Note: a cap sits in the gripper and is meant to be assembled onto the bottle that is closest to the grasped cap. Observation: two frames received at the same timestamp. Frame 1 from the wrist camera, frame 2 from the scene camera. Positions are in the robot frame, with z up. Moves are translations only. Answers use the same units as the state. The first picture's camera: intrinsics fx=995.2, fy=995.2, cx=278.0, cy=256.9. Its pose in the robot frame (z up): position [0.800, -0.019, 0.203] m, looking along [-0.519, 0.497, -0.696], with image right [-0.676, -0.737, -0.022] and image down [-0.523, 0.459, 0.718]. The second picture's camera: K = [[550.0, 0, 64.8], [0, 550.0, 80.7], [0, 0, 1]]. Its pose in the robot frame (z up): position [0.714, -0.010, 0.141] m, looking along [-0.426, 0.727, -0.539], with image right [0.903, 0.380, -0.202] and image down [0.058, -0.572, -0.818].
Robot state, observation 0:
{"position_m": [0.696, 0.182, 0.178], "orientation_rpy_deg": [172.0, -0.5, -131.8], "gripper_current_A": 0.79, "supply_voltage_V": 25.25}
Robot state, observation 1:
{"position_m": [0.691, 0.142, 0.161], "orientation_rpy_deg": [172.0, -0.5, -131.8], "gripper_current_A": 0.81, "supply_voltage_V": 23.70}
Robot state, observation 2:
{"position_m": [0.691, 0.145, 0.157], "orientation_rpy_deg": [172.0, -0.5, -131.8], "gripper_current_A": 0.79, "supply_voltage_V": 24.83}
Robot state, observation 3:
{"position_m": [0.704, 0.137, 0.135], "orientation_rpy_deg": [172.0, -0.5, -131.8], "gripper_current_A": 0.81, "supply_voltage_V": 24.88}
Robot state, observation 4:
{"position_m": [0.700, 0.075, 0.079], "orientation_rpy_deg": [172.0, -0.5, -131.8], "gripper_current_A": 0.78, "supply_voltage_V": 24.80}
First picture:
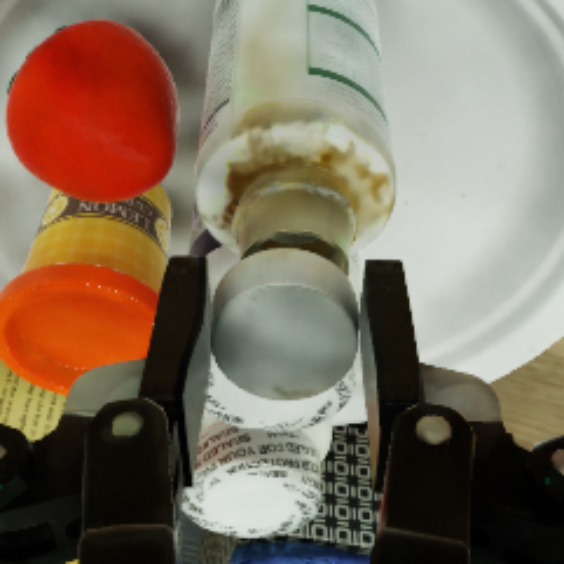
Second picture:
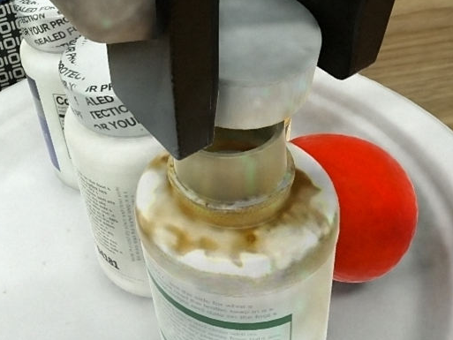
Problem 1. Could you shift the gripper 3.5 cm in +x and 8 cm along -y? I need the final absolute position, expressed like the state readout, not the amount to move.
[0.735, -0.005, 0.079]
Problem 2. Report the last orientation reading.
[172.0, -0.5, -131.8]
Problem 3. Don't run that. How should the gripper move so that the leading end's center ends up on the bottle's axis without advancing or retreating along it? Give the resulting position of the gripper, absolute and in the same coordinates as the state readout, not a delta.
[0.699, 0.074, 0.079]
